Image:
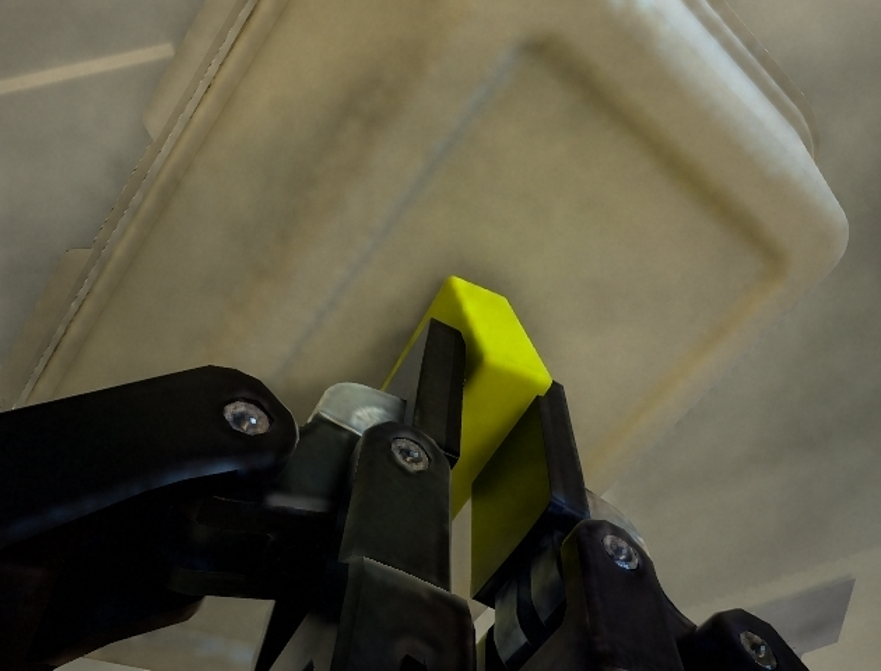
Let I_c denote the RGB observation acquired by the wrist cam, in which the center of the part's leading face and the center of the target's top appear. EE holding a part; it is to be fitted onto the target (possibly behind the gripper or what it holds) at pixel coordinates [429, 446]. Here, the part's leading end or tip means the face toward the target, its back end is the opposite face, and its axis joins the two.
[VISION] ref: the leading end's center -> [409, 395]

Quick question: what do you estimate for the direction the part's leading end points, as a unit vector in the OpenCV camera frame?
[-0.21, -0.54, 0.82]

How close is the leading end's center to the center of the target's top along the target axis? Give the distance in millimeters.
3.5 mm

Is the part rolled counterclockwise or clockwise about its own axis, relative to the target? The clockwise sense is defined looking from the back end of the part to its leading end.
counterclockwise

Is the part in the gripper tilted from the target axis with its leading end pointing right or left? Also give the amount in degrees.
right, 1°

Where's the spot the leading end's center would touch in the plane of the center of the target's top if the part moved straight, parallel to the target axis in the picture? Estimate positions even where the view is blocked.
[406, 386]

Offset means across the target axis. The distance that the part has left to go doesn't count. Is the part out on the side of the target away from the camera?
No

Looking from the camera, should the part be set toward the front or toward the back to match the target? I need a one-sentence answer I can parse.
It should be set toward the back.

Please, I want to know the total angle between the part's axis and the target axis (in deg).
1°

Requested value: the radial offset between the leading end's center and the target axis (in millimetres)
18.9 mm
